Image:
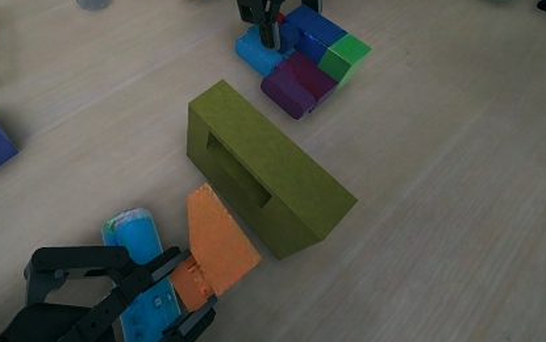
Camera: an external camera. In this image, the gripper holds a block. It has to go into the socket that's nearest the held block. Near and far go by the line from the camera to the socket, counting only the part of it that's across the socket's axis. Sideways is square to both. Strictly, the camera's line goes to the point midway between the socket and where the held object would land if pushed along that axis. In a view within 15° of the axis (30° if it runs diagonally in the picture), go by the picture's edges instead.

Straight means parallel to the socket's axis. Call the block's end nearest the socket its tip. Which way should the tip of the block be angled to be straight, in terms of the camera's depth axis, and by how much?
Away from the camera, 7°

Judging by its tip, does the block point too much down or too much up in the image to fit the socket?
down

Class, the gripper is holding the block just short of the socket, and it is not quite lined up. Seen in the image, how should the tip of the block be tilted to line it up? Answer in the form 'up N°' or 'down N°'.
up 3°

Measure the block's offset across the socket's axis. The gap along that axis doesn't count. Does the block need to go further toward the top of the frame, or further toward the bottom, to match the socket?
Further toward the top

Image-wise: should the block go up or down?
Up

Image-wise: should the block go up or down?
Up
